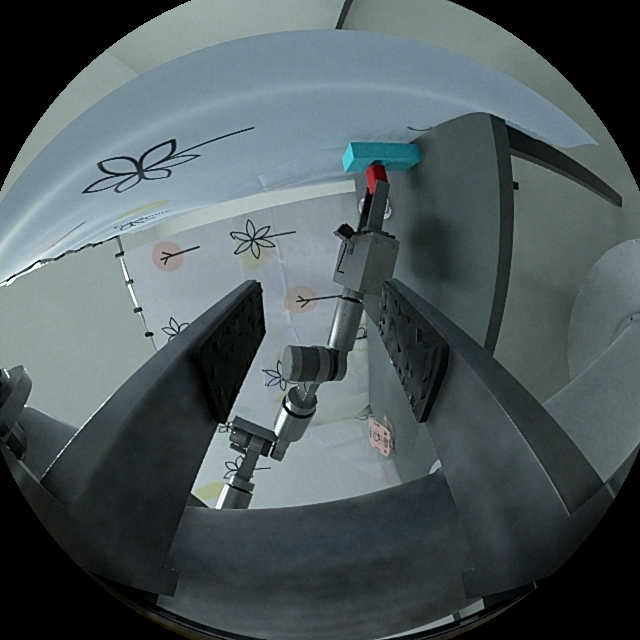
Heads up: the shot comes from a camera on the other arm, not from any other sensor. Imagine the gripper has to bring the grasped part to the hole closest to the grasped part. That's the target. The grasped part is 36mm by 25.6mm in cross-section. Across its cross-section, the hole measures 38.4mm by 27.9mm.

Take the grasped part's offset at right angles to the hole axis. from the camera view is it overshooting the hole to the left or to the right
to the left

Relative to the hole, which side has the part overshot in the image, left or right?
Left

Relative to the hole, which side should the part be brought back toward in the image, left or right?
Right
